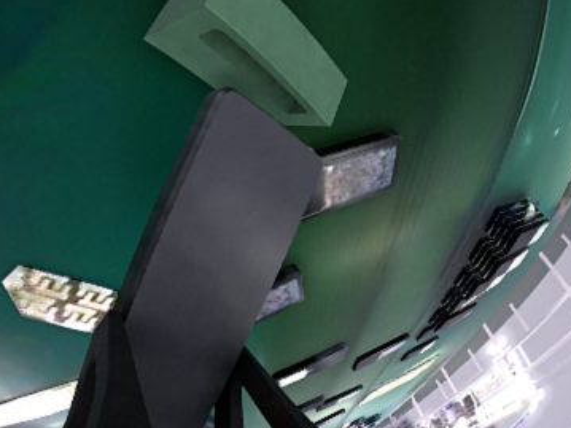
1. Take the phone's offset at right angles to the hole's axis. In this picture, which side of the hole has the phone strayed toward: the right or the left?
It has strayed toward the right.

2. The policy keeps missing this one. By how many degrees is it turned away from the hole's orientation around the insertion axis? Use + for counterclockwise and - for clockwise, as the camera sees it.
8°
